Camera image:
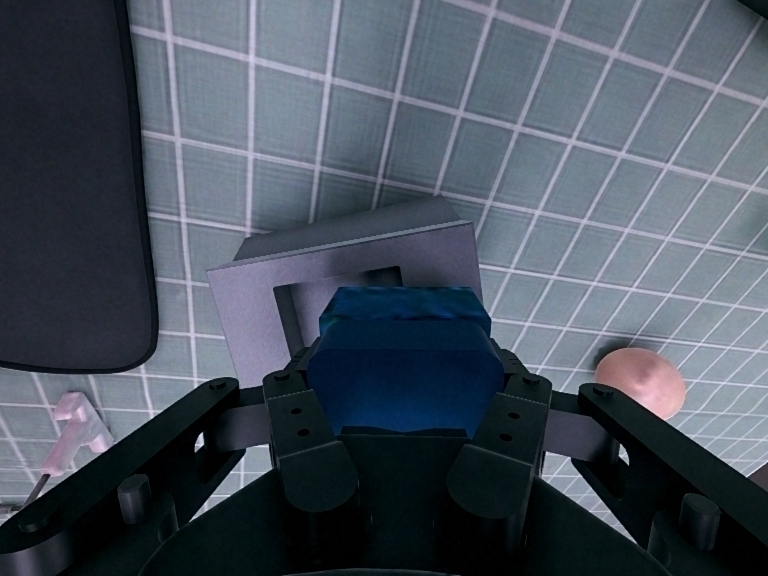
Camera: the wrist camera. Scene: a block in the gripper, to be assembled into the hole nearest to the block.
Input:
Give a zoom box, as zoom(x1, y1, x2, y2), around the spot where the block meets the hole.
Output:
zoom(190, 160, 600, 570)
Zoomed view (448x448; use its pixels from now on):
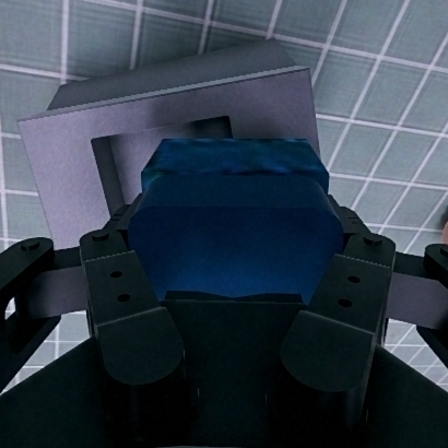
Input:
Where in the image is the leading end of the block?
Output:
(233, 204)
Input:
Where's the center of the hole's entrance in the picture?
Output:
(172, 193)
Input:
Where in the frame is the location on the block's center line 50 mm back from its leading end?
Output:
(233, 275)
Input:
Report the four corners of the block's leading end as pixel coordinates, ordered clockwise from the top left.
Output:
(161, 138), (308, 138), (300, 265), (168, 262)
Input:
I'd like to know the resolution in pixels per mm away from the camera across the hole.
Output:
2.0
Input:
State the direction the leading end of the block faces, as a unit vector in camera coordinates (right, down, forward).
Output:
[0.06, -0.29, 0.95]
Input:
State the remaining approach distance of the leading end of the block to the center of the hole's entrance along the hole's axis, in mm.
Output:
3.7 mm
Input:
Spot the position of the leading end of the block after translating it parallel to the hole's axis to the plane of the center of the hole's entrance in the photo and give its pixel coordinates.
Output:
(233, 201)
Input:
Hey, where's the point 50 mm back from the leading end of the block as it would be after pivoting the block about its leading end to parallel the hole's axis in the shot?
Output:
(235, 266)
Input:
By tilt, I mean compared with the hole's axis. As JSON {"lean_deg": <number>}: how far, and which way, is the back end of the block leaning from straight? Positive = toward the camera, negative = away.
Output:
{"lean_deg": -4}
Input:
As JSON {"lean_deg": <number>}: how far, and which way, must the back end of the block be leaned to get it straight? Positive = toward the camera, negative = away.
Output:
{"lean_deg": 4}
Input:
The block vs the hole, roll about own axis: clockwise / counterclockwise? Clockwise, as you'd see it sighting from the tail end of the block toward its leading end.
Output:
Clockwise
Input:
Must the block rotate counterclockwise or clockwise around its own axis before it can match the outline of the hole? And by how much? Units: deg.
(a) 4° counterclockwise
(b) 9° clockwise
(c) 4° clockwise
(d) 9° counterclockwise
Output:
d
